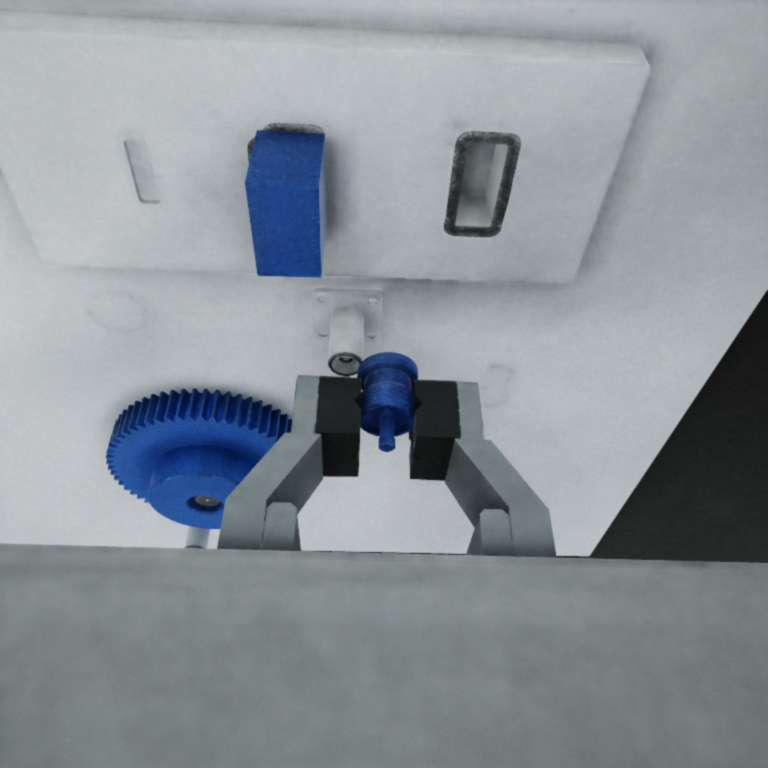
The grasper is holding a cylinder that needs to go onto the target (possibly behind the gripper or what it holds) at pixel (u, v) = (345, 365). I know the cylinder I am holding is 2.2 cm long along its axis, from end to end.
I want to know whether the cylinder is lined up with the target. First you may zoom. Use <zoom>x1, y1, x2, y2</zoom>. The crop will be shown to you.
<zoom>290, 300, 510, 520</zoom>
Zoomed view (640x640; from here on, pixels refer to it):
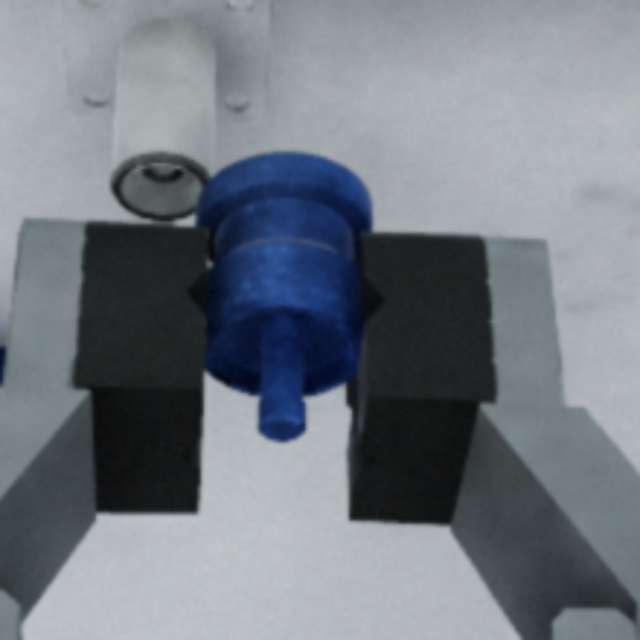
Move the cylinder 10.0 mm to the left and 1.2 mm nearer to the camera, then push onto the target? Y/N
Yes. It's already straight, so go ahead.
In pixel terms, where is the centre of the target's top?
[161, 191]
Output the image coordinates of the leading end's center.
[283, 204]
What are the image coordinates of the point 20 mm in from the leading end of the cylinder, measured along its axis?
[283, 408]
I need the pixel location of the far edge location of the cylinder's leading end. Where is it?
[280, 258]
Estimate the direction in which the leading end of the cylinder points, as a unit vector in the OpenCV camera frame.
[0.00, -0.79, 0.62]
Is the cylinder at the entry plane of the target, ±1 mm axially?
Yes
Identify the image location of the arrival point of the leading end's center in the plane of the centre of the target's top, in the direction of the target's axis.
[283, 203]
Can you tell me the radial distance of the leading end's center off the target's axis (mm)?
10.1 mm
